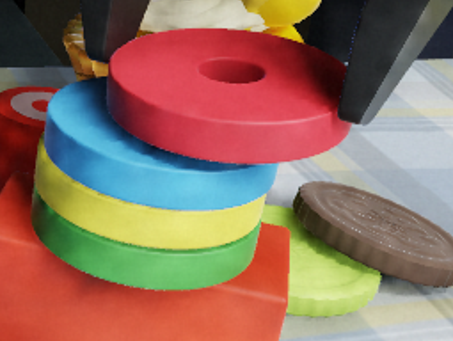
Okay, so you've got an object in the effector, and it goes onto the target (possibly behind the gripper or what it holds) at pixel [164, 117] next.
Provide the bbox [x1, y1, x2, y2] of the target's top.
[47, 74, 283, 169]

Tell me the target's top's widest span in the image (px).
239 px

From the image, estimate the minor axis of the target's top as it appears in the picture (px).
89 px

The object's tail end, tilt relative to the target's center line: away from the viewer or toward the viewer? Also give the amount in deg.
Toward, 3.1 deg

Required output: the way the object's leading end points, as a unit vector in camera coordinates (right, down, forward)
[-0.02, 0.90, 0.44]

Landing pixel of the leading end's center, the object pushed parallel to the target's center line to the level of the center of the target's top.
[222, 129]

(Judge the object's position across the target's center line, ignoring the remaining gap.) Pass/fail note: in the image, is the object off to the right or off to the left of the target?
Off to the right

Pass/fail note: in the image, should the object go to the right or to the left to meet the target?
To the left

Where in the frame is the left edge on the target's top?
[49, 96]

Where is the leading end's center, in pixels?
[226, 109]

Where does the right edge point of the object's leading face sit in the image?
[351, 122]
